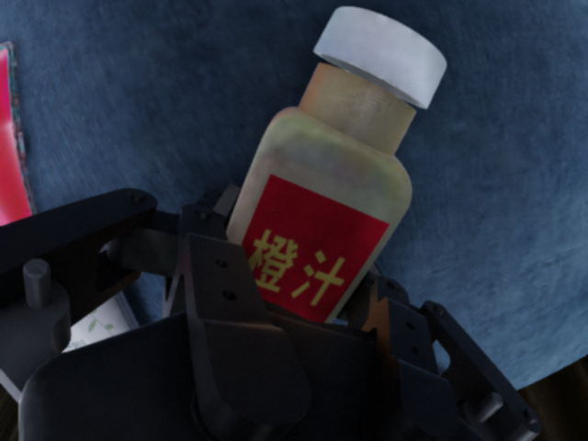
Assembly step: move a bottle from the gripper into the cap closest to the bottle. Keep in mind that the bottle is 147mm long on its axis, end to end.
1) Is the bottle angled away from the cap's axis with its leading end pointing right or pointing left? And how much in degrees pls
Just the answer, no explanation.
Left, 0.7°
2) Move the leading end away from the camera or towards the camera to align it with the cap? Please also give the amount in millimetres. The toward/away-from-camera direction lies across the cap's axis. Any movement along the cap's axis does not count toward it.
Hard to tell from this view: probably between 12.0 mm towards and 6.0 mm away. I'd look again from closer, or from another side.
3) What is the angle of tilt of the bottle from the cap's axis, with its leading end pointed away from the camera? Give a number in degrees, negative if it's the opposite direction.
2.8
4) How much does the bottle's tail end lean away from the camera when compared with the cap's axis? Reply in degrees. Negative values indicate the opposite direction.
-2.8
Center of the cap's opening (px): (370, 78)
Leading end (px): (367, 86)
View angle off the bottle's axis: 84.6°
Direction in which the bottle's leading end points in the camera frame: [0.40, -0.82, -0.41]
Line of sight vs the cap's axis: 85.8°
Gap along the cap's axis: 2.7 mm
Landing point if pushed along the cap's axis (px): (371, 79)
